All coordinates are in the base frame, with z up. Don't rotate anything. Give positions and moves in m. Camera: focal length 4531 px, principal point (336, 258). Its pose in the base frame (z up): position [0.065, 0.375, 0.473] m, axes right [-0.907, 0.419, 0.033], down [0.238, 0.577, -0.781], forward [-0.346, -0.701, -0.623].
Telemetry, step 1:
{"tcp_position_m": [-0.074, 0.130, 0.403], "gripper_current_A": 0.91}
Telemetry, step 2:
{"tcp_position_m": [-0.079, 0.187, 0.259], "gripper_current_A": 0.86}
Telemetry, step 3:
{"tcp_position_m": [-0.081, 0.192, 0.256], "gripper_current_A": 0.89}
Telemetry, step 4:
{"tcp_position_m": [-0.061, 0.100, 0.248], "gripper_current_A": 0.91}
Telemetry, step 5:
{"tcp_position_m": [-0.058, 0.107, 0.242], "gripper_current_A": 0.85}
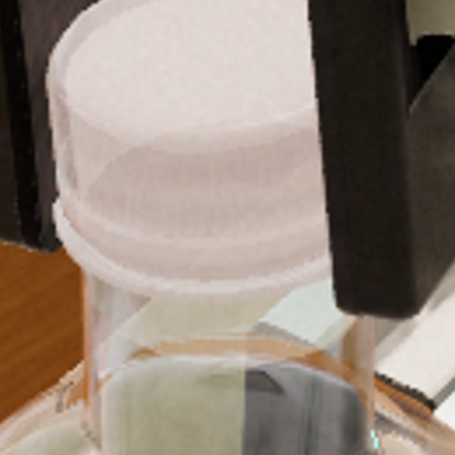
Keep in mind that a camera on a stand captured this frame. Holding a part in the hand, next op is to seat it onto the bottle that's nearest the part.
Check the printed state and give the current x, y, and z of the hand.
[-0.058, 0.107, 0.242]
